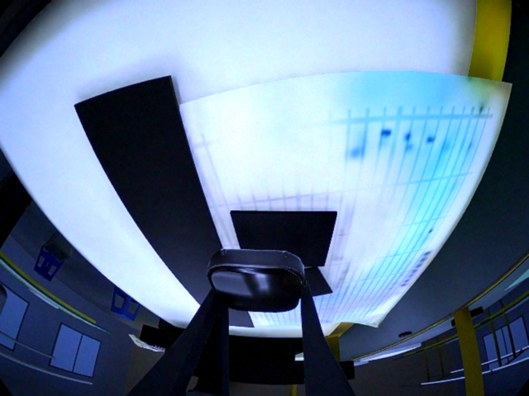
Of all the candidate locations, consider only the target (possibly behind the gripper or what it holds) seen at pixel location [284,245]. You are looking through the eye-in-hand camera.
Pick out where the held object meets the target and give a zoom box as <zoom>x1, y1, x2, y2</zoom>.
<zoom>50, 80, 340, 370</zoom>
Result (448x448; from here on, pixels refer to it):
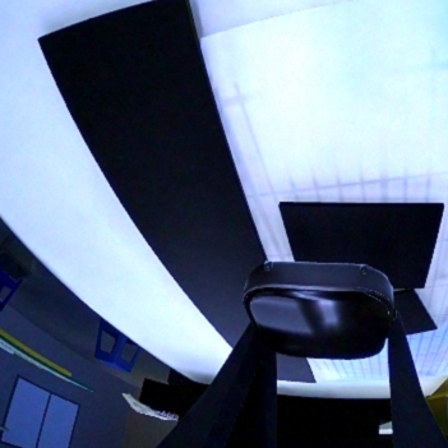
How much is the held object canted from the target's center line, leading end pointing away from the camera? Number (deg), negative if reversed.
3
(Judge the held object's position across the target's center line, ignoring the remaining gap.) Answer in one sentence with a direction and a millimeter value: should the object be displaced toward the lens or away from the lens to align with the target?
It should be displaced 5.2 mm away from the lens.
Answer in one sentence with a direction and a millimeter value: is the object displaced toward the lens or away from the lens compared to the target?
It is displaced 5.2 mm toward the lens.
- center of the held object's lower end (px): [322, 299]
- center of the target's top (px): [363, 255]
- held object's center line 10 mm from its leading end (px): [319, 327]
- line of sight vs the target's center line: 56 degrees
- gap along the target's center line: 21.1 mm
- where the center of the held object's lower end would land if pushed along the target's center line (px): [326, 245]
